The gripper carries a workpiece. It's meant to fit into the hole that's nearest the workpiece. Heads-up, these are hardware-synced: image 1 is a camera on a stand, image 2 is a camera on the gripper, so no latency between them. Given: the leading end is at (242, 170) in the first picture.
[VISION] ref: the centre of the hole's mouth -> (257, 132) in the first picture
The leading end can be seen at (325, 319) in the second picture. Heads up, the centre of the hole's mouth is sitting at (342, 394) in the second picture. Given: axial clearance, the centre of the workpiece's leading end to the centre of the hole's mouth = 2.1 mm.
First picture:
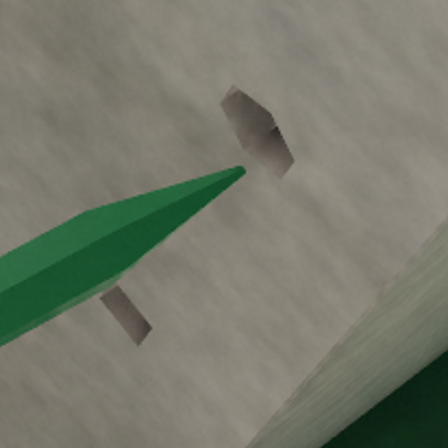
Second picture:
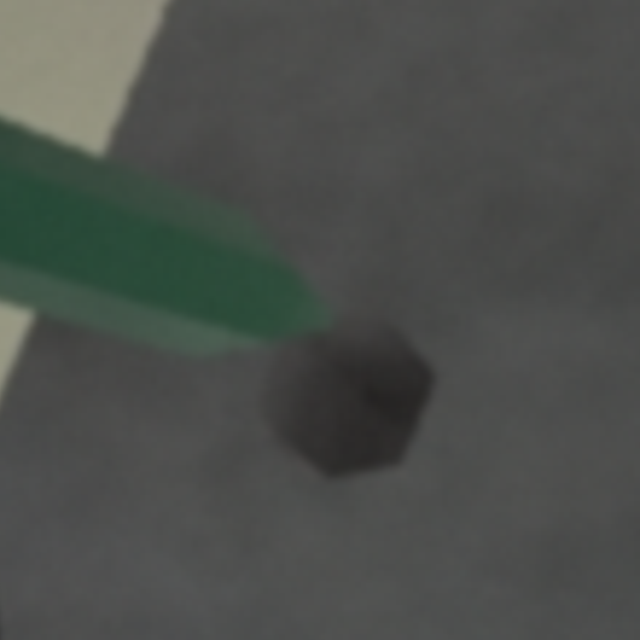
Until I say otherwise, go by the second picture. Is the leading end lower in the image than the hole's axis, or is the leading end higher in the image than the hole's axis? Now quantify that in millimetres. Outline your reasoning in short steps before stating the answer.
Leading end at (325, 319), hole at (342, 394)
Gap along the axis ≈ 2.1 mm
Pushed straight in, it lands at (337, 331)
Its miss has a component of 63.7 px up in the image
Scale that way ≈ 18.69 px/mm
Offset = 63.7 / 18.69 = 3.4 mm
Answer: Higher, 3.4 mm
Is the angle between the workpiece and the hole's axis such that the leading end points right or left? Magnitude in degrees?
0°
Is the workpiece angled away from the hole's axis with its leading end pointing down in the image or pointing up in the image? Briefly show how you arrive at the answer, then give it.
Leading end at (325, 319)
30 mm back along its center line: (133, 255)
If it were straight, that would be at (123, 126)
The difference has a component of 125.5 px down in the image
At about 21.12 px/mm, that's 125.5 / 21.12 = 5.9 mm
Its rear end leans asin(5.9 / 30) = 11° that way, so its leading end points up in the image
Answer: Up
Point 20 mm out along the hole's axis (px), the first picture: (86, 255)
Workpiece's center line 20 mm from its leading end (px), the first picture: (71, 263)
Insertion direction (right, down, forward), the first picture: [0.73, -0.55, 0.40]
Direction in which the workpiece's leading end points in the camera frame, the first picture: [0.73, -0.42, 0.55]
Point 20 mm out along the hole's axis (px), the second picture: (215, 278)
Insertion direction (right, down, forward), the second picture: [0.37, 0.29, 0.88]
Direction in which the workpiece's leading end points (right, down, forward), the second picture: [0.35, 0.10, 0.93]
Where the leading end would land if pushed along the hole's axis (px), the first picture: (260, 157)
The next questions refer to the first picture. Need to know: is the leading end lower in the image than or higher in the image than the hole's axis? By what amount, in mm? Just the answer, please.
Lower, 2.0 mm
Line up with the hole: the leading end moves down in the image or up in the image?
Up
